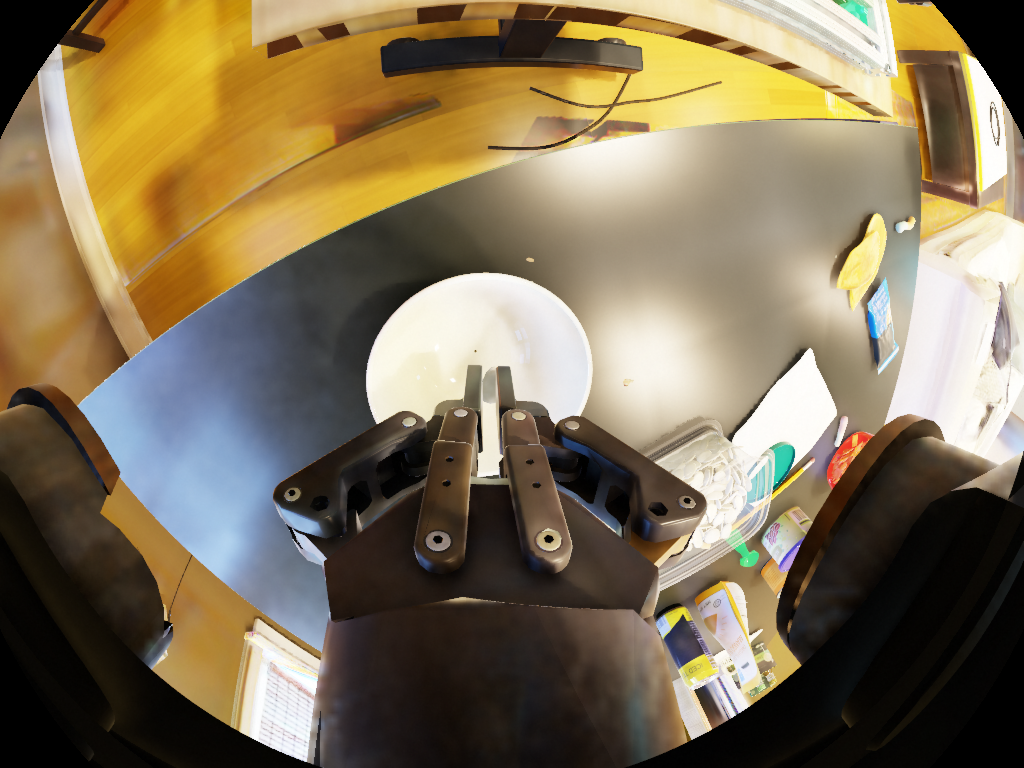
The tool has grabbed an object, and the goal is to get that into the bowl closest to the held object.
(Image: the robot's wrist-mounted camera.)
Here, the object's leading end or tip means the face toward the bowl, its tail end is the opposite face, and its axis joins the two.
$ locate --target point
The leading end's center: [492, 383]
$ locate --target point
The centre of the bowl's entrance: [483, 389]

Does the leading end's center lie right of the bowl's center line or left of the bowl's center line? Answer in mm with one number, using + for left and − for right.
-5.0
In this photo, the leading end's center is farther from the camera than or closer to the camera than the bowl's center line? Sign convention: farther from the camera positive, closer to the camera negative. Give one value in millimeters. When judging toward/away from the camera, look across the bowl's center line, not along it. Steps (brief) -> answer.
Leading end at [492, 383], bowl at [483, 389]
Gap along the axis ≈ 8.1 mm
Pushed straight in, it lands at [490, 375]
Its miss has a component of 11.3 px closer to the camera
Scale that way ≈ 1.79 px/mm
Offset = 11.3 / 1.79 = 6.3 mm
=> -6.3
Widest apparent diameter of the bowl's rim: 219 px
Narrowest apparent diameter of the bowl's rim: 191 px
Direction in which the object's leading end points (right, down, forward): [-0.13, -0.54, 0.83]
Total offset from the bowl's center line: 8.1 mm
